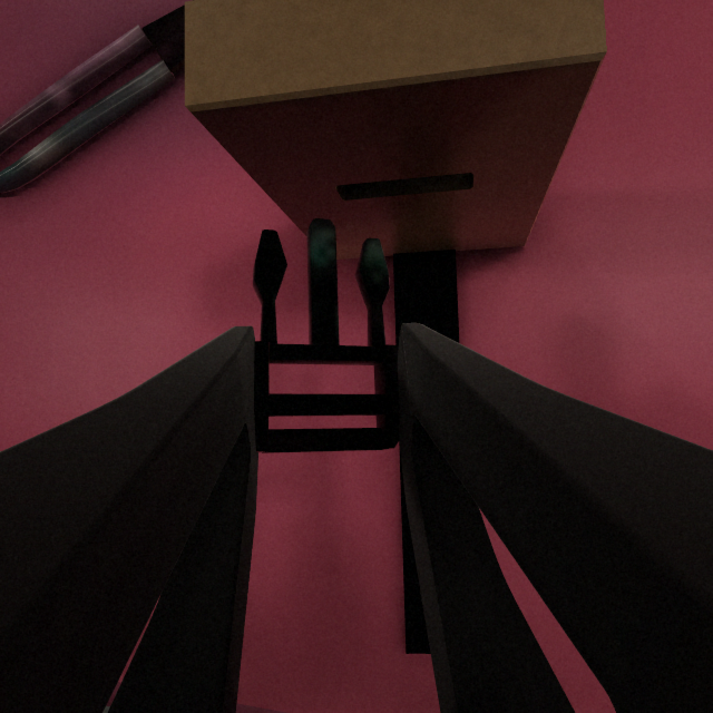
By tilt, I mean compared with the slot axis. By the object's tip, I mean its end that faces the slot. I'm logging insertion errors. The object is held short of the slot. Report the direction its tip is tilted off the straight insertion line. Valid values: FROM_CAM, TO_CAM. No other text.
FROM_CAM
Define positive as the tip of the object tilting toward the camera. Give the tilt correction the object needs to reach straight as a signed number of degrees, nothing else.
7
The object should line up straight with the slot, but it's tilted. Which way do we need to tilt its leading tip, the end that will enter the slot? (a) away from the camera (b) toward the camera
b
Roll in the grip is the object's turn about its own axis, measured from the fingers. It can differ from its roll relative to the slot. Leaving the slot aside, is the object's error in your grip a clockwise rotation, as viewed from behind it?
Yes
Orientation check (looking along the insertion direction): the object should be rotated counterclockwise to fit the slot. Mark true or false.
True
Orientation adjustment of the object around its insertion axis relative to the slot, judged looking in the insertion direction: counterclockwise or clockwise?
counterclockwise
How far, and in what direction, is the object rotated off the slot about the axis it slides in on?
26 degrees clockwise
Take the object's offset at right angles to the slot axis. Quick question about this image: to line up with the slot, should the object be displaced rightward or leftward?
It should be displaced rightward.
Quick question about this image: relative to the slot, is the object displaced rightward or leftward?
It's displaced leftward.
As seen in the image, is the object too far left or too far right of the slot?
Too far left
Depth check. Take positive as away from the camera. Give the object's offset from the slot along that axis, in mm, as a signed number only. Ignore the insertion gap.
-16
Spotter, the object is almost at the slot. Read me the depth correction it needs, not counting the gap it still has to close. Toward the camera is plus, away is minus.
-16 mm
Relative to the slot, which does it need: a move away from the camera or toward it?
away
